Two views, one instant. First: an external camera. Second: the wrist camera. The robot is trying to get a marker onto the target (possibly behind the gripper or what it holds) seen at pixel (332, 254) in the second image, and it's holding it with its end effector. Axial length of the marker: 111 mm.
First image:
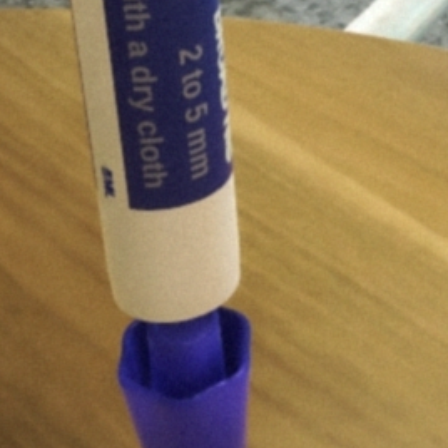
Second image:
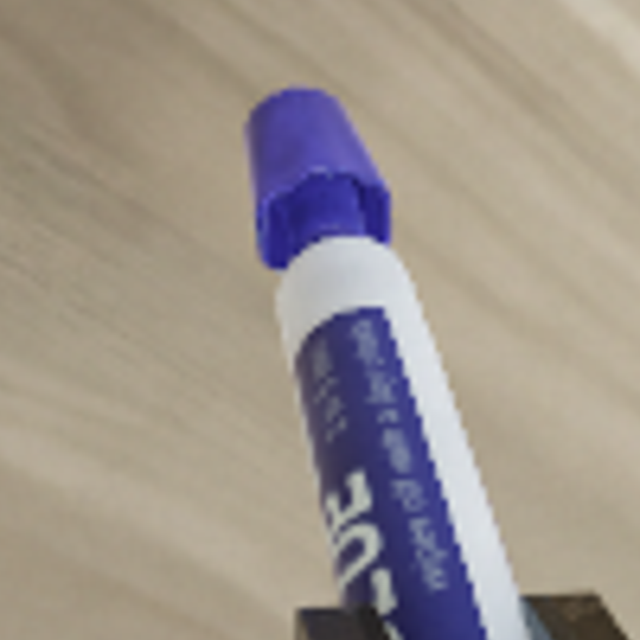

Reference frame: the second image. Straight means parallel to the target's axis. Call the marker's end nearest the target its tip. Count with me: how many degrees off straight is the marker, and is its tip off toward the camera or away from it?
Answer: 9 degrees, away from the camera.
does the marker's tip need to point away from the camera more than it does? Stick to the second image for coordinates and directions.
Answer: no
